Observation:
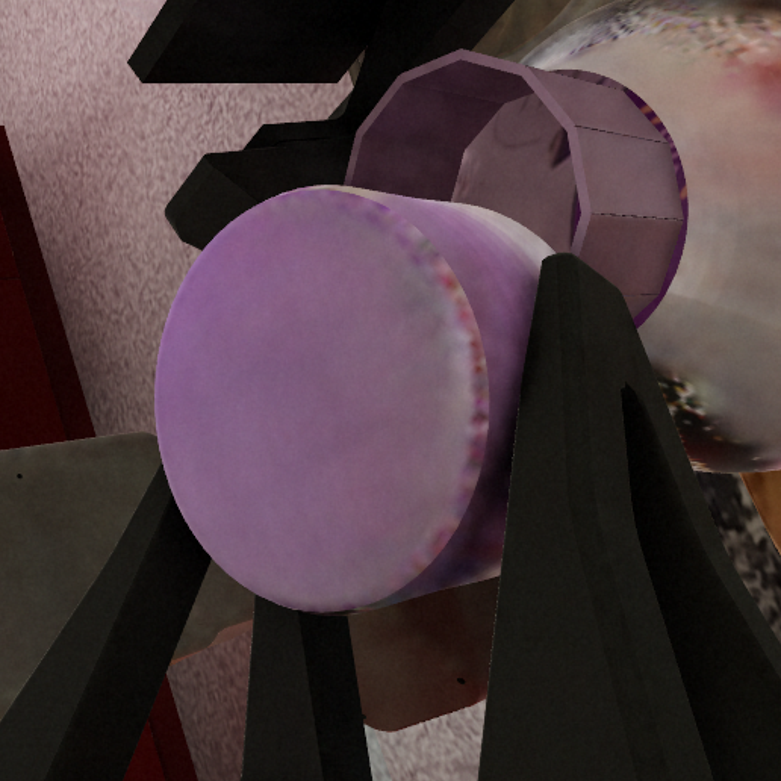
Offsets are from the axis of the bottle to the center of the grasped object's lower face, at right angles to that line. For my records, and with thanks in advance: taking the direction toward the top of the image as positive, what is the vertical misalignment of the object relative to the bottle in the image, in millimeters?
-24.0 mm
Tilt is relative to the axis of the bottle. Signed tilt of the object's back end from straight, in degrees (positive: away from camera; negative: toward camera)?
-8°
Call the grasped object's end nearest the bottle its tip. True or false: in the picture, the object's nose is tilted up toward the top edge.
False
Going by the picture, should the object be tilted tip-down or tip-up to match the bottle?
tip-up
